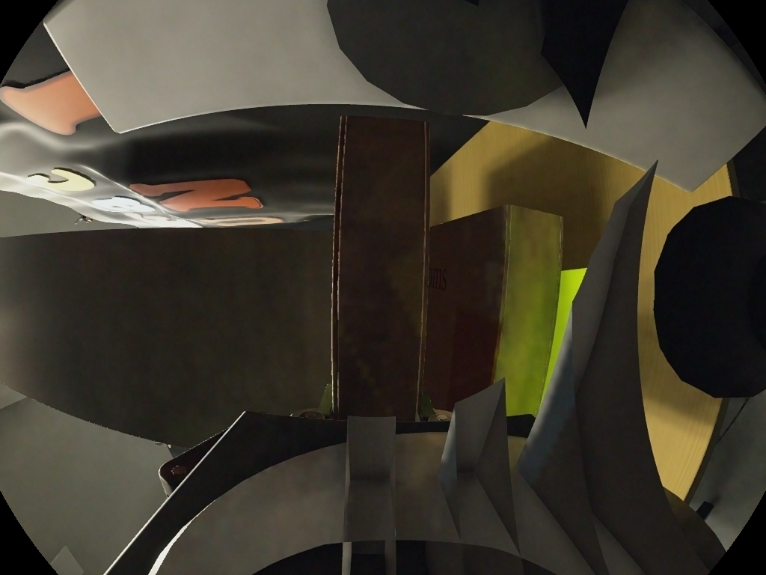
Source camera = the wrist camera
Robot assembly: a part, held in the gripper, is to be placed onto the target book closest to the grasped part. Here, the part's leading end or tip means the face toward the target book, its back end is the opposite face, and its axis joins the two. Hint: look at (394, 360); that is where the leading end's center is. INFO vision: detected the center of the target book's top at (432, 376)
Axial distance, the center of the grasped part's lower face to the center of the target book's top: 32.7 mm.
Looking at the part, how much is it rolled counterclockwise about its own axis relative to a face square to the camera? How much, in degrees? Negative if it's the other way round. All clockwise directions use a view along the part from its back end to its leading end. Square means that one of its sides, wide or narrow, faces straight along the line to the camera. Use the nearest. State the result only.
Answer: -18
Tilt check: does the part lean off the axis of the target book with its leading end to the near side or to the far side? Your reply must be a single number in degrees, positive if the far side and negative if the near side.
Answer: -5
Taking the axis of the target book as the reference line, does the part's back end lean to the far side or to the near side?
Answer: far side
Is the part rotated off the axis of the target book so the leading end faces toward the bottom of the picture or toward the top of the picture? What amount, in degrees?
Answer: 0°
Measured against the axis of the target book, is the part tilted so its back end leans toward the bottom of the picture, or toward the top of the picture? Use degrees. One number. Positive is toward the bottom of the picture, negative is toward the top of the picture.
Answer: 0
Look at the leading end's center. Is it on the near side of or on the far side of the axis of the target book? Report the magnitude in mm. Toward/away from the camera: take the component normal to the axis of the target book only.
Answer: Can't tell exactly from this view: somewhere between 18.0 mm to the near side and 7.0 mm to the near side. A closer look or another angle would help.
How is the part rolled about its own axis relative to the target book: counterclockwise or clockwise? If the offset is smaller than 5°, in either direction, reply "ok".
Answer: ok
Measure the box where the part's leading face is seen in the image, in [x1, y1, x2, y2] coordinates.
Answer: [379, 121, 429, 571]
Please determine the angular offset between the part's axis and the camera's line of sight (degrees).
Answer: 81
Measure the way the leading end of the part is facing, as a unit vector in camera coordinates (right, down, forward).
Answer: [0.99, 0.02, 0.11]
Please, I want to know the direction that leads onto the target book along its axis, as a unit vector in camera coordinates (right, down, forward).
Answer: [0.98, 0.05, 0.18]
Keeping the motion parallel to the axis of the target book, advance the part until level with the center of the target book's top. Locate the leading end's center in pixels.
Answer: (436, 360)
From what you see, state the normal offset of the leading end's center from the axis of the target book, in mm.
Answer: 16.6
